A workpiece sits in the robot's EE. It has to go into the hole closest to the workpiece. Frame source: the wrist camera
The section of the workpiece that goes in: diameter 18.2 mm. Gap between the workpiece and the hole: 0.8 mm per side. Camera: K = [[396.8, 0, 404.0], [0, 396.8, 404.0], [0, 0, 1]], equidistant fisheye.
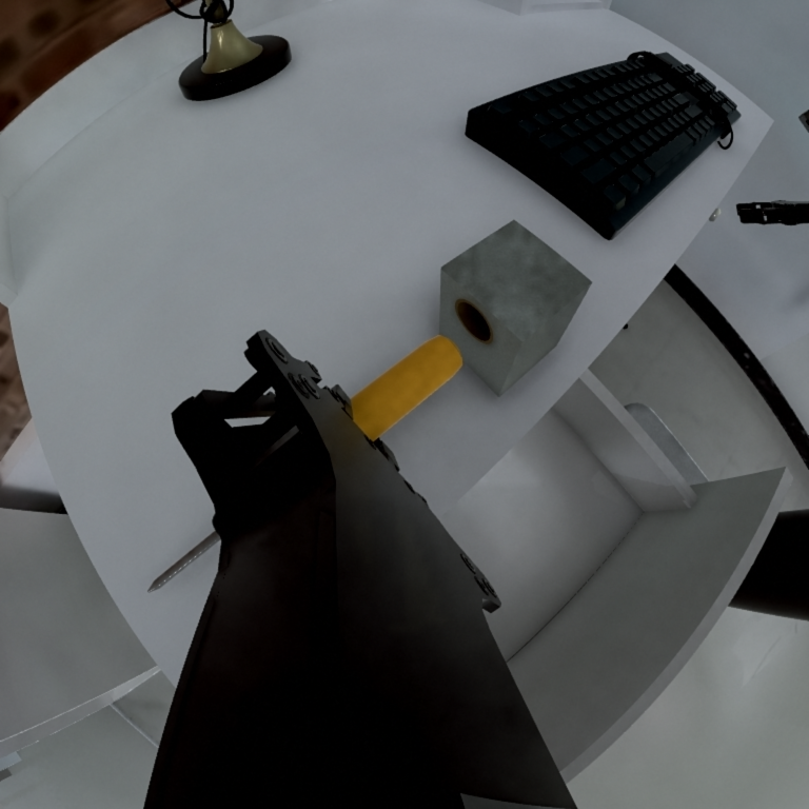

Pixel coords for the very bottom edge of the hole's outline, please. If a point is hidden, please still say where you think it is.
(488, 340)
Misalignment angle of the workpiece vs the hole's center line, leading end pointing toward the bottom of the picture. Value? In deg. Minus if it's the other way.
0
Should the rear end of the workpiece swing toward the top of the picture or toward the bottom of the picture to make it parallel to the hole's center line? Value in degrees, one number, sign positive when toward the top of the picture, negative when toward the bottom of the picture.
0
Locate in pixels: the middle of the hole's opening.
(473, 321)
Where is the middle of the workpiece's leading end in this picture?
(453, 348)
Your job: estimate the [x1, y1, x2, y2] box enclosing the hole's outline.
[457, 302, 490, 340]
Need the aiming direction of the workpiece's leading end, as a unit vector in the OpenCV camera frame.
[0.77, -0.61, 0.16]
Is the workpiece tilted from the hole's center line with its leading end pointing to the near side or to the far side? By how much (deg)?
1° to the near side
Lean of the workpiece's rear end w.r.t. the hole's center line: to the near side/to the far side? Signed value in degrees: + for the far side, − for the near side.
1
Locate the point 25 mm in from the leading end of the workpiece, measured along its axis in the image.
(406, 384)
